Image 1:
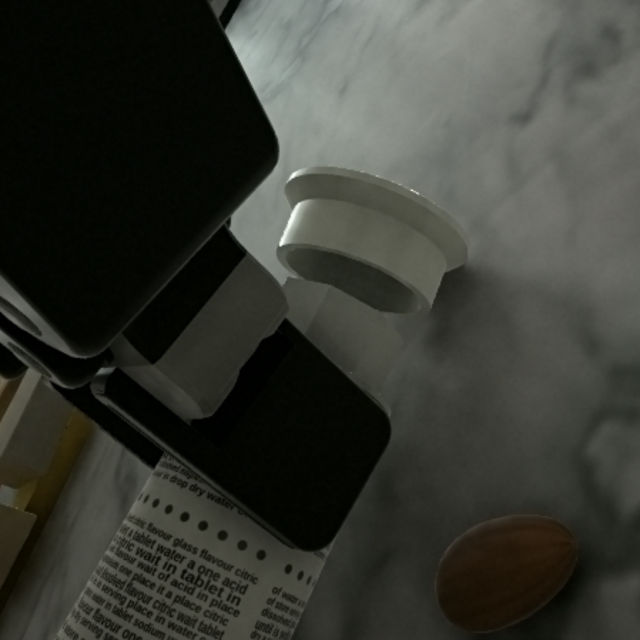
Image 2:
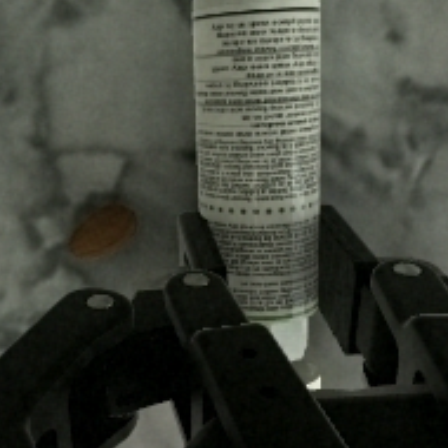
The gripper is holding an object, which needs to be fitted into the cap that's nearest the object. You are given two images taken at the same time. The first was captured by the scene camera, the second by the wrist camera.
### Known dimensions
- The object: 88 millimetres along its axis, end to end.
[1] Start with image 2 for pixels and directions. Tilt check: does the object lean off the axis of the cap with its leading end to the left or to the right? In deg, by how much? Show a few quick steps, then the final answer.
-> Leading end at (260, 346)
50 mm back along its center line: (257, 153)
If it were straight, that would be at (258, 151)
The difference has a component of 0.7 px to the left
At about 4.15 px/mm, that's 0.7 / 4.15 = 0.2 mm
Its back end leans asin(0.2 / 50) = 0° that way
So: 0 degrees

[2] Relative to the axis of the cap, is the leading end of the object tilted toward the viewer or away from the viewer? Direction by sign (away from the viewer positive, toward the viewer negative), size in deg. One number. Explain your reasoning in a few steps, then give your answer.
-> If it were straight, the object would be seen about 73° from end-on
It's seen about 66° from end-on
Its back end leans 73 - 66 = 7° toward the viewer, so its leading end points away from the viewer
So: 7
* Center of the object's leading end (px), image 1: (340, 315)
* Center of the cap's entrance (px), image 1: (352, 282)
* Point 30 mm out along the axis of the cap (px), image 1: (286, 451)
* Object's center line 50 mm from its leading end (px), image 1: (183, 618)
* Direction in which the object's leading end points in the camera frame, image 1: [0.40, -0.80, 0.46]
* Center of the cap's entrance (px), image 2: (262, 369)
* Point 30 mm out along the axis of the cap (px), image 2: (261, 255)
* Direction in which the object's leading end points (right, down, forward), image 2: [0.06, 0.97, 0.22]
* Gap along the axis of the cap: 6.3 mm
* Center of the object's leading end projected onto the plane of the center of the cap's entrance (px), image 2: (261, 369)
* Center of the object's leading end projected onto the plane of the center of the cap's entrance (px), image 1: (353, 282)
